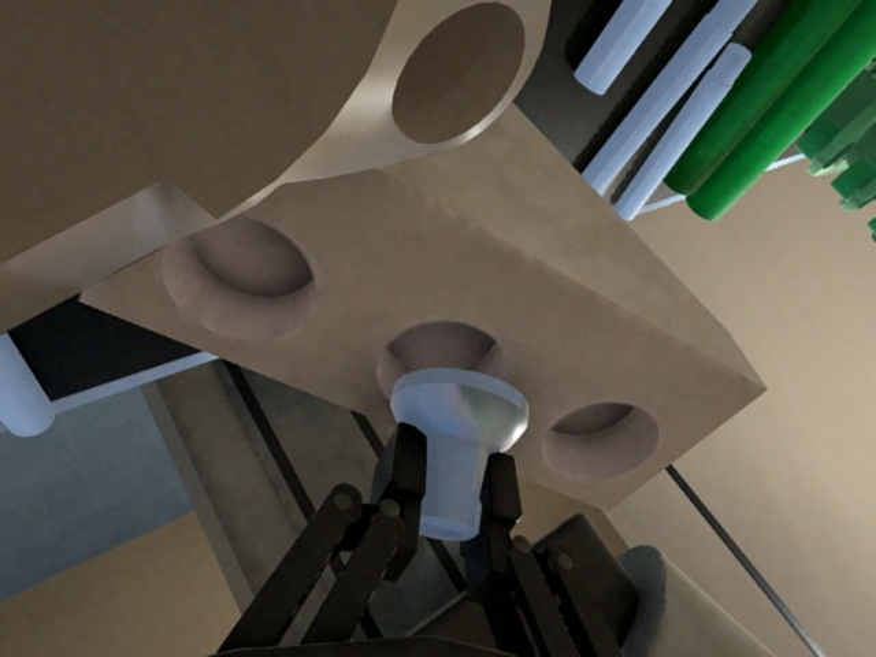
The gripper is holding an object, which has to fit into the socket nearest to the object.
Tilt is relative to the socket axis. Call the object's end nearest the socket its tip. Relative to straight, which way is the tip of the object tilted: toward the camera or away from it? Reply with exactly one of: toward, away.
toward

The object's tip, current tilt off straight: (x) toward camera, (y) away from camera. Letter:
x

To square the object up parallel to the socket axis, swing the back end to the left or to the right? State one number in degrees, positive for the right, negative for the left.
12

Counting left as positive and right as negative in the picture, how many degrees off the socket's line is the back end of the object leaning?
12°
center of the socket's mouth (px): (441, 373)
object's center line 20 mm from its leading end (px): (448, 476)
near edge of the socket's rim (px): (438, 320)
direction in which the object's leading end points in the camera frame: [0.16, -0.83, 0.53]
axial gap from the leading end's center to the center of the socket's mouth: 11.3 mm
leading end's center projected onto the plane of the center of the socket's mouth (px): (458, 372)
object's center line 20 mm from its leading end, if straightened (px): (464, 463)
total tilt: 23°
